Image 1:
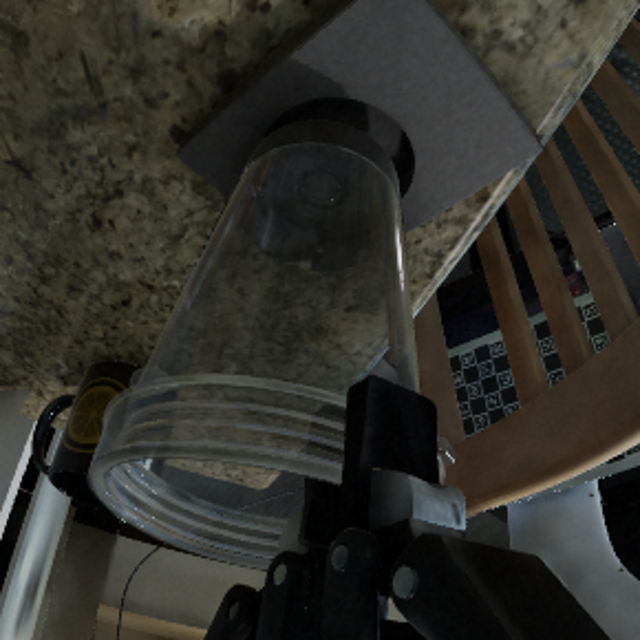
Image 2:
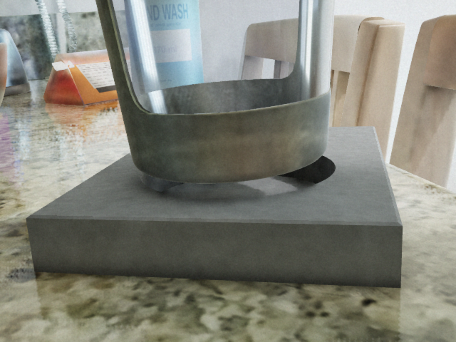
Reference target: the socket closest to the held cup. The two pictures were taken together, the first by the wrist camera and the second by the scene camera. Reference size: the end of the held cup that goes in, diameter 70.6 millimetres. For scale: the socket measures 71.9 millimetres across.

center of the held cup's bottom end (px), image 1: (322, 181)
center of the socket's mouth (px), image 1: (336, 166)
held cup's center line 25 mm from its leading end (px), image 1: (316, 217)
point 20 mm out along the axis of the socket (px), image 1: (333, 193)
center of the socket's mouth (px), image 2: (237, 168)
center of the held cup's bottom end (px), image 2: (230, 155)
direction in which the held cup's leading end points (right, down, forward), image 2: [0.08, 0.95, 0.29]
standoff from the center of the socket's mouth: 6 mm
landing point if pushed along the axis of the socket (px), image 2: (231, 173)
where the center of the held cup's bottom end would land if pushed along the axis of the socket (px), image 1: (323, 172)
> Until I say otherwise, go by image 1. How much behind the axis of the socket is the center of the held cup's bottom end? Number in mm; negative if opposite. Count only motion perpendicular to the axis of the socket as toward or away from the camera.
5
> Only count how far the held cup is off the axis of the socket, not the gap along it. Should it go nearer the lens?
Yes
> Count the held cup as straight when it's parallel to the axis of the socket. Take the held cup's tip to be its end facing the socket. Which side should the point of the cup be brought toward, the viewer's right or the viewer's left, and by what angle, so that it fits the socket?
The viewer's left, 2°
